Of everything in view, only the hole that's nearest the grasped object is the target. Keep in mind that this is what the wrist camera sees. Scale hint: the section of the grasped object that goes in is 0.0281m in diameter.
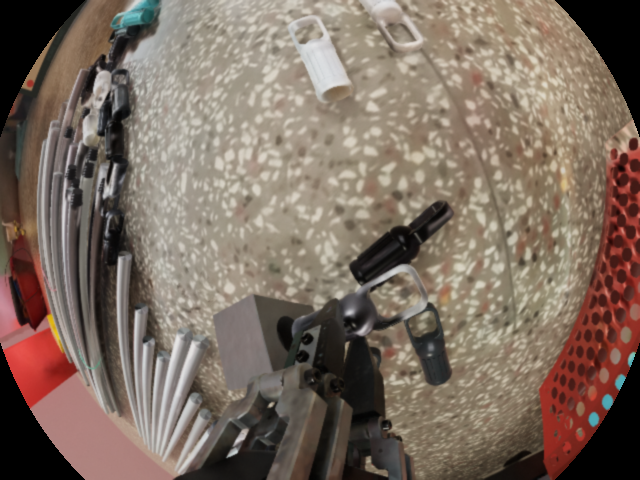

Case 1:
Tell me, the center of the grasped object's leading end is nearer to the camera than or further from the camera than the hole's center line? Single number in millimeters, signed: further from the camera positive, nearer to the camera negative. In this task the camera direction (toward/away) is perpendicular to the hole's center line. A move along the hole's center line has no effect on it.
2

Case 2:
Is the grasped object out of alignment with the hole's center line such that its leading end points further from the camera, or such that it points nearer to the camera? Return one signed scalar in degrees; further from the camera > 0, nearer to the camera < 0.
4.1

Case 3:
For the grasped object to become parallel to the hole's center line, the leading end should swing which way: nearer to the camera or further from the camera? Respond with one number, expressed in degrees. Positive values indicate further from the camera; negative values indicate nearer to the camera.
-4.1

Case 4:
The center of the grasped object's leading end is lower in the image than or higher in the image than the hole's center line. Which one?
lower
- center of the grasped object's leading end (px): [305, 337]
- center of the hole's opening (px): [291, 335]
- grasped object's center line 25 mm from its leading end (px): [336, 324]
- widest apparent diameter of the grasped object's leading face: 41 px
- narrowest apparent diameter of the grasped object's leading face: 23 px
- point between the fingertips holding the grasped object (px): [346, 317]
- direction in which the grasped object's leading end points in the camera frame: [-0.79, 0.51, 0.34]

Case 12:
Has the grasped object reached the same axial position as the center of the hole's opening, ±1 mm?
no
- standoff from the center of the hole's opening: 9 mm
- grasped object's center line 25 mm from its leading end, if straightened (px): [337, 323]
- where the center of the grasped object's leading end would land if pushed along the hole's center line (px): [295, 341]
